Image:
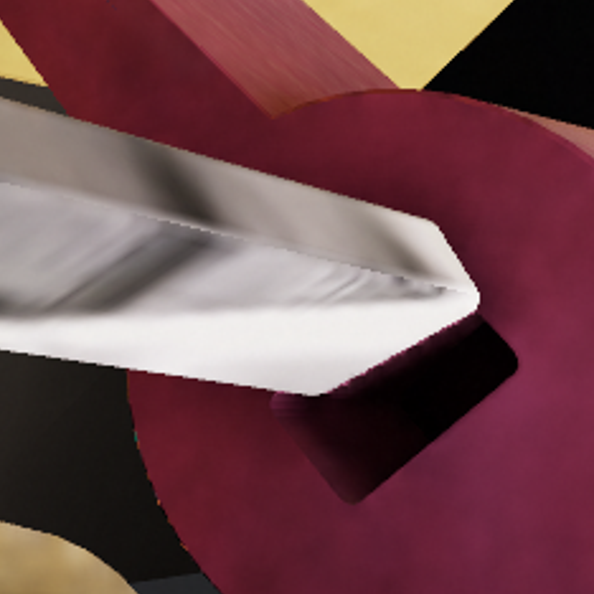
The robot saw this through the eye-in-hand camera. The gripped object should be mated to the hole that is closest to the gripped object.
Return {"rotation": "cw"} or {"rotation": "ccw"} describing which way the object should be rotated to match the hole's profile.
{"rotation": "ccw"}

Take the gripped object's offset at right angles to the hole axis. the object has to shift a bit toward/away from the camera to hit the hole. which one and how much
away, 1.2 mm

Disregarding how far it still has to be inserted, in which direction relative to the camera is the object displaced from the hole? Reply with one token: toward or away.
toward

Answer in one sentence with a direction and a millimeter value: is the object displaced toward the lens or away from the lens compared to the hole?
It is displaced 1.2 mm toward the lens.

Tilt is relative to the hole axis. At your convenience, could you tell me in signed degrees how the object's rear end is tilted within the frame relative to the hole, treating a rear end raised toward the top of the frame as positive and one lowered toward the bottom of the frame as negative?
+5°

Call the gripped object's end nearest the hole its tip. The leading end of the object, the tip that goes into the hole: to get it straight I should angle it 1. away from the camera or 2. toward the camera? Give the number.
1

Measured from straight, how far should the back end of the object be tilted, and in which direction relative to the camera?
2°, toward the camera

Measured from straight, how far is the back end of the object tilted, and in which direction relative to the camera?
2°, away from the camera

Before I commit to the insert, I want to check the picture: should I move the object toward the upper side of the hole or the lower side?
Move it toward the lower side in the picture.

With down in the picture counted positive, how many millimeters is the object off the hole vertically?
-6.0 mm

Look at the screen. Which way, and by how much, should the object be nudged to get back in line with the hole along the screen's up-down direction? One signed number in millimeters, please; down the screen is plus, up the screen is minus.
+6.0 mm
